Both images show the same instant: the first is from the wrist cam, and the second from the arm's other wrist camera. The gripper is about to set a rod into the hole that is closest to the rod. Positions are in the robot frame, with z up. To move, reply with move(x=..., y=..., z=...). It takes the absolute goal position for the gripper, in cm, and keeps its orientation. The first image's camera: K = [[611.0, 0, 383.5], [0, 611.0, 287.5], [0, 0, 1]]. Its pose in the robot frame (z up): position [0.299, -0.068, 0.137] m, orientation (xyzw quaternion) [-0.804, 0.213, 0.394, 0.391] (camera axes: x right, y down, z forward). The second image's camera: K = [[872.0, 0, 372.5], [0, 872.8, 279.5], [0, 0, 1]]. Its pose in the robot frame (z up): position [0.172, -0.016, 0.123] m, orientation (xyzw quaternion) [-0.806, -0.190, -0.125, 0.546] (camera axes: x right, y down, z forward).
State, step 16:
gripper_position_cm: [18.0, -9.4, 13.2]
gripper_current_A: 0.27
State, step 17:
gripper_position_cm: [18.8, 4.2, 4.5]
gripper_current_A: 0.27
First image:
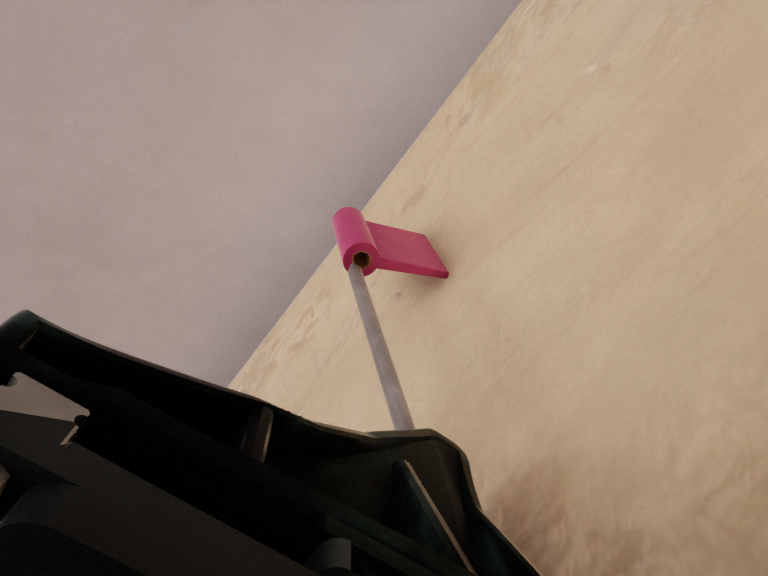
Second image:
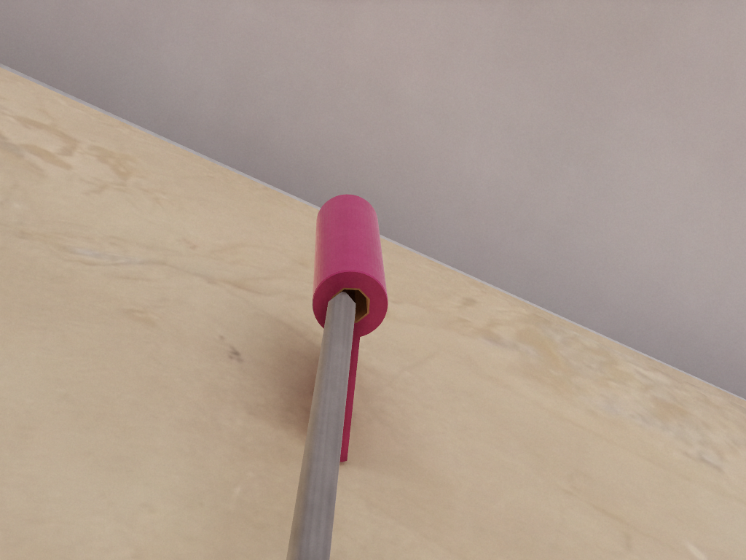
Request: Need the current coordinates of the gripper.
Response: [18.8, 4.2, 4.5]
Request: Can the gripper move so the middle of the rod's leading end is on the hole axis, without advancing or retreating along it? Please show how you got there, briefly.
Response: Now at [18.8, 4.2, 4.5]
Move by [0.3, 0.1, -0.3]
x: 18.8 + 0.3 = 19.1
y: 4.2 + 0.1 = 4.3
z: 4.5 - 0.3 = 4.2
Answer: move(x=19.1, y=4.3, z=4.2)
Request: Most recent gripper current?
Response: 0.27 A
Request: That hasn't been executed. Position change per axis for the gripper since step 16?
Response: [0.8, 13.6, -8.7]
